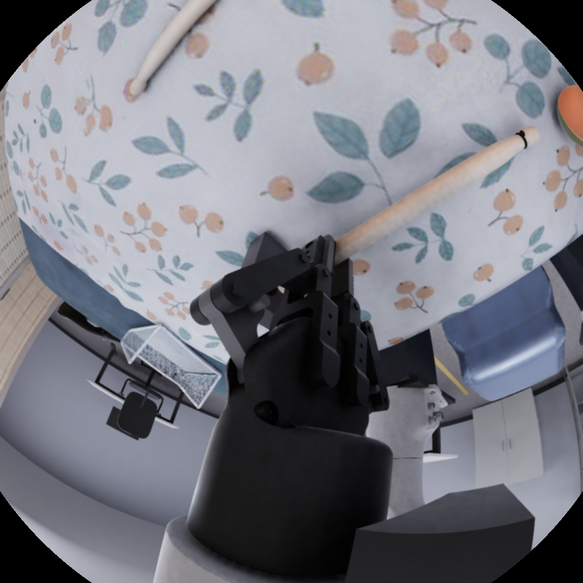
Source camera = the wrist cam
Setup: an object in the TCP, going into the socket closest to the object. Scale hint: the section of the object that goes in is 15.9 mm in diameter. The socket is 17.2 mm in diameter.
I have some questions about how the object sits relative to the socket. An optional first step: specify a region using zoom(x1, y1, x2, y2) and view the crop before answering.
zoom(220, 240, 320, 340)
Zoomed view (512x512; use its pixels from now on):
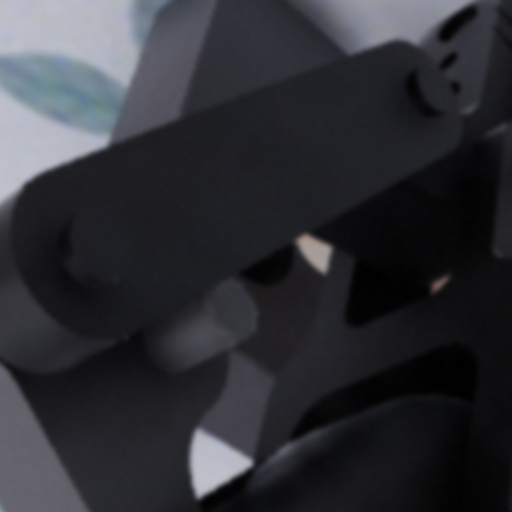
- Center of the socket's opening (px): (254,234)
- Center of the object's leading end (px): (312,243)
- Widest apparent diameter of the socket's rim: 111 px
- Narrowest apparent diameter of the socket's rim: 71 px
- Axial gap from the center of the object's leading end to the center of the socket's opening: 6 mm
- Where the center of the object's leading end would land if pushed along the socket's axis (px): (286,257)
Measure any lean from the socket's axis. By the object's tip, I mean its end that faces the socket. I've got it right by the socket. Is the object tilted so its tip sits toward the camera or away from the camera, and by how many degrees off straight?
Tip toward the camera, 6°
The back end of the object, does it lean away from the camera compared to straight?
Yes
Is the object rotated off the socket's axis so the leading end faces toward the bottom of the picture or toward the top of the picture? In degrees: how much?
Down, 4°
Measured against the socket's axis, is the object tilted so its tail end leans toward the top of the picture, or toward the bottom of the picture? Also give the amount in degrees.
Up, 4°
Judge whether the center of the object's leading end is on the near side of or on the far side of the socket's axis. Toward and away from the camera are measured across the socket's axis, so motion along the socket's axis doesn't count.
Far side
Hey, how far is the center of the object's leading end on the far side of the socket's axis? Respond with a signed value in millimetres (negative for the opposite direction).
4
